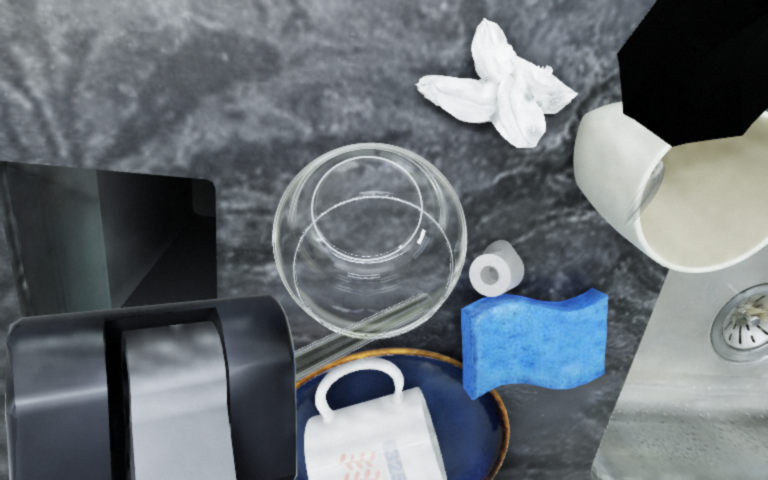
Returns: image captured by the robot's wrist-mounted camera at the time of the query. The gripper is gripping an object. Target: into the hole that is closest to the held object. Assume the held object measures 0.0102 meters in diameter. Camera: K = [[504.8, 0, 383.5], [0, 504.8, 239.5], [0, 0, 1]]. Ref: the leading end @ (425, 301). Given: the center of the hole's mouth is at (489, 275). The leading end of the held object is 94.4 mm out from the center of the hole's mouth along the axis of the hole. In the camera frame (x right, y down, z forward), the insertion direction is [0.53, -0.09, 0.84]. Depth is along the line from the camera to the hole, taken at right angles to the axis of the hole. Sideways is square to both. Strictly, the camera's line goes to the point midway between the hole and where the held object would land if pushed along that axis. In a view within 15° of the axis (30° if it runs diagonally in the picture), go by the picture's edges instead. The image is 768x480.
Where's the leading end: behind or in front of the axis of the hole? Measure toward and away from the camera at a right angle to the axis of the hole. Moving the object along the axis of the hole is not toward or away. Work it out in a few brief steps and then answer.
Leading end at (425, 301), hole at (489, 275)
Gap along the axis ≈ 94.4 mm
Pushed straight in, it lands at (487, 276)
Its miss has a component of 2.5 px away from the viewer
Scale that way ≈ 1.34 px/mm
Offset = 2.5 / 1.34 = 1.9 mm
Final answer: behind

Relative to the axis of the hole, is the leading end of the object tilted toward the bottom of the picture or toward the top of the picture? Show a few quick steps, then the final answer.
Leading end at (425, 301)
50 mm back along its center line: (376, 326)
If it were straight, that would be at (375, 322)
The difference has a component of 3.8 px toward the bottom of the picture
At about 2.2 px/mm, that's 3.8 / 2.2 = 1.7 mm
Its back end leans asin(1.7 / 50) = 2° that way, so its leading end points toward the top of the picture
Final answer: up

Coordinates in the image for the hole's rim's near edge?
(497, 271)

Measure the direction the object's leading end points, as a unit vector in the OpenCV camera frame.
[0.52, -0.12, 0.85]
